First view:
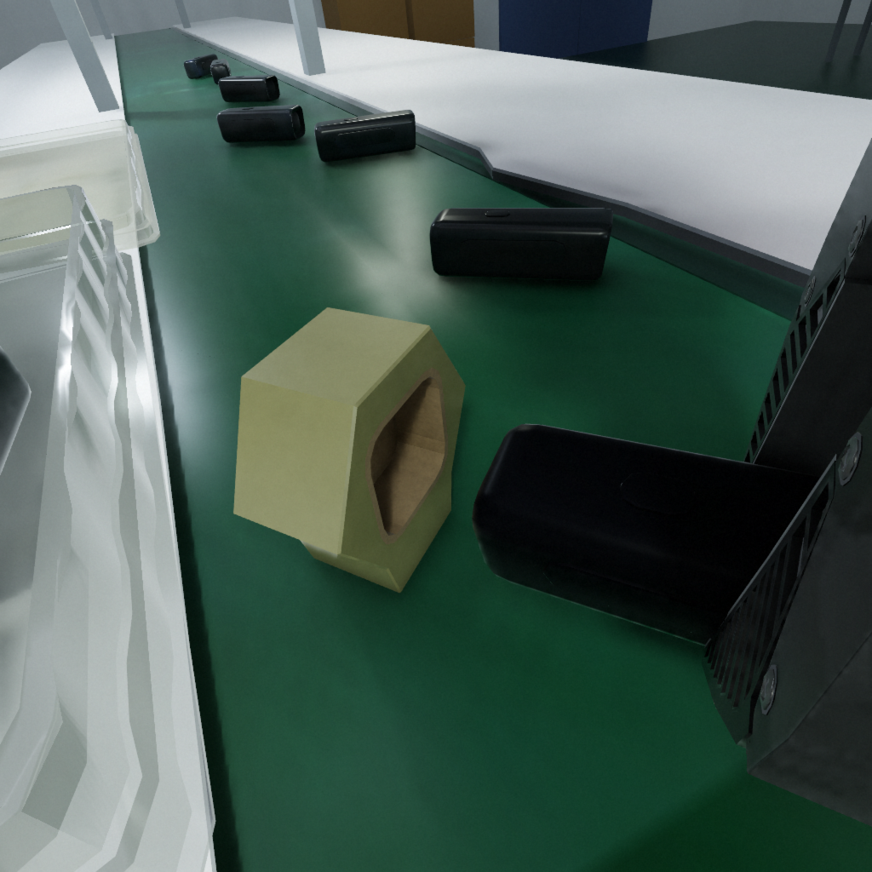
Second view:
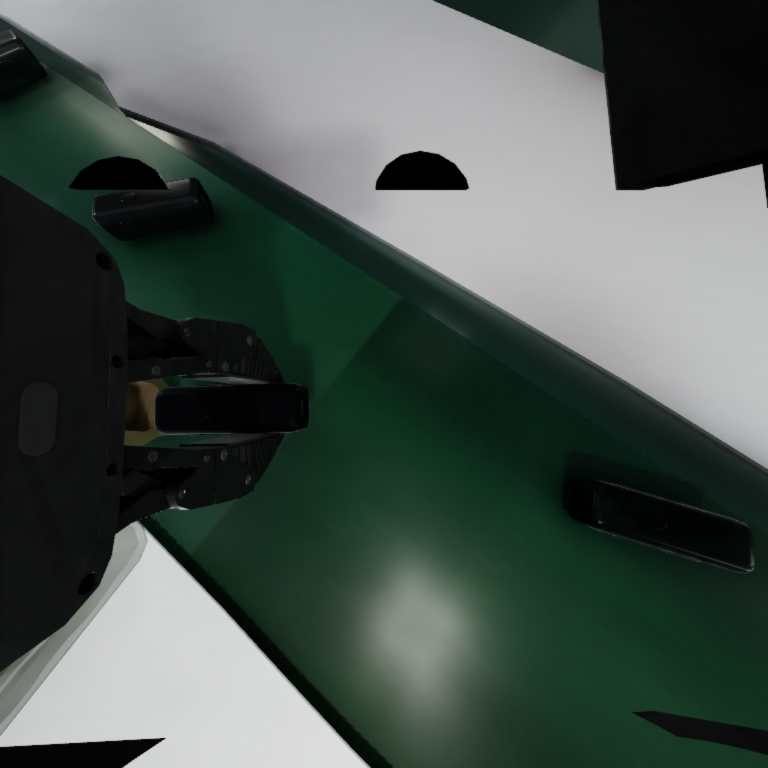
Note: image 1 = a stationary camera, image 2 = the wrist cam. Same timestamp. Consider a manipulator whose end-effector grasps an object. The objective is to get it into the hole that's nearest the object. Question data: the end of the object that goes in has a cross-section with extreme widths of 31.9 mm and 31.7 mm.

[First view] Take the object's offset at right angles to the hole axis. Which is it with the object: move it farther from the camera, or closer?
Move it farther from the camera, 2 mm.
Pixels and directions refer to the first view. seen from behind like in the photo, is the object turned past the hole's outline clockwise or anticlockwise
anticlockwise
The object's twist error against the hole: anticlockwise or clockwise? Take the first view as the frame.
The twist error is anticlockwise.
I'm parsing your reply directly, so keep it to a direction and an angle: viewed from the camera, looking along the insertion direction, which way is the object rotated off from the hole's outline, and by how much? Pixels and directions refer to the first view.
counterclockwise 9.6°
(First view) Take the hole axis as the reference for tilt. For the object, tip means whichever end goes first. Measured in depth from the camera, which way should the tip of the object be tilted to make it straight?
Toward the camera
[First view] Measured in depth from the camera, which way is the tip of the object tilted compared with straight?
Away from the camera
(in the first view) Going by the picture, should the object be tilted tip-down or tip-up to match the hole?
tip-up
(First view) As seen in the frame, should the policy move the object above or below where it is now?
Above
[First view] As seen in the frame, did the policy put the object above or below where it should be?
Below
